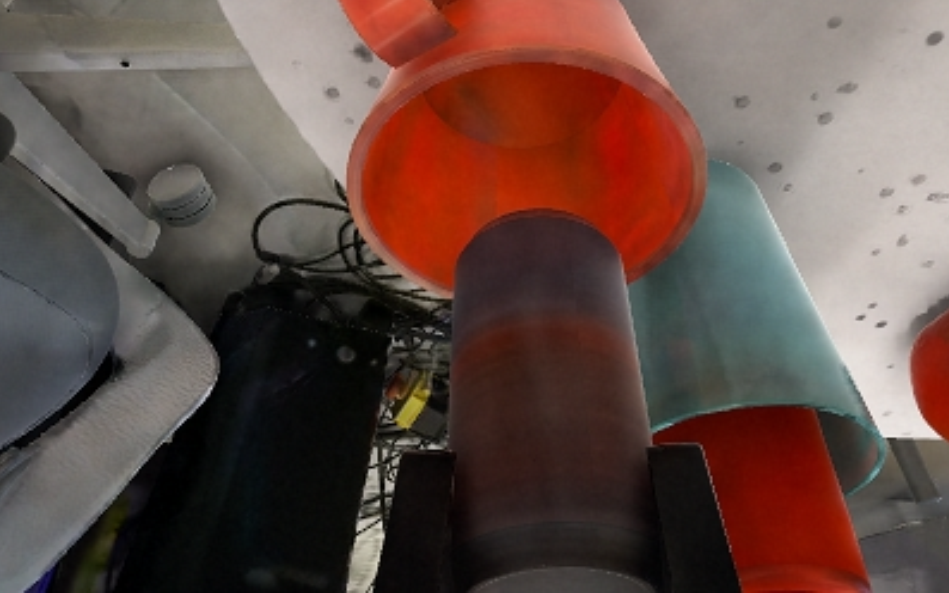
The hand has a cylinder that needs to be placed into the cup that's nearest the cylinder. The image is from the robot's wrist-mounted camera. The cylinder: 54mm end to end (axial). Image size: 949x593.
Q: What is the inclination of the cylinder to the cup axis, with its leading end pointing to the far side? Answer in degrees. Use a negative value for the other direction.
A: 0
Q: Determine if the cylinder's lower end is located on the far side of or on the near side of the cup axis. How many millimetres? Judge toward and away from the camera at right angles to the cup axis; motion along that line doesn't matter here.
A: Far side, 8.0 mm
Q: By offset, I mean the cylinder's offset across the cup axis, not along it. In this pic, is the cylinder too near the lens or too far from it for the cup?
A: Too far
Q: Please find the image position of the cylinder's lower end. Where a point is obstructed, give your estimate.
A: x=537, y=258
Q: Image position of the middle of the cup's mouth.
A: x=526, y=201
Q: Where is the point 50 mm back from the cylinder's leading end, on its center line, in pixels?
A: x=556, y=572
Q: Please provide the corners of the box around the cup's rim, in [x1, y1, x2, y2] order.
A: [361, 64, 693, 303]
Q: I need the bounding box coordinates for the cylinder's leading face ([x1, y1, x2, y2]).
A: [462, 205, 611, 305]
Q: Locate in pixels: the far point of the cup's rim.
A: x=532, y=303
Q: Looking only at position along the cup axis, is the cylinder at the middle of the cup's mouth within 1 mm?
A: No
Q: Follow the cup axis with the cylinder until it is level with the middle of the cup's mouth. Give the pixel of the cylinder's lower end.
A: x=535, y=234
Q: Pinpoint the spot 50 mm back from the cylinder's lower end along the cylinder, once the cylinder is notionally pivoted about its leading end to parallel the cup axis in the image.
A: x=555, y=573
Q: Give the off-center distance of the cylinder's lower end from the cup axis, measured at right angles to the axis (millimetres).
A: 8.1 mm
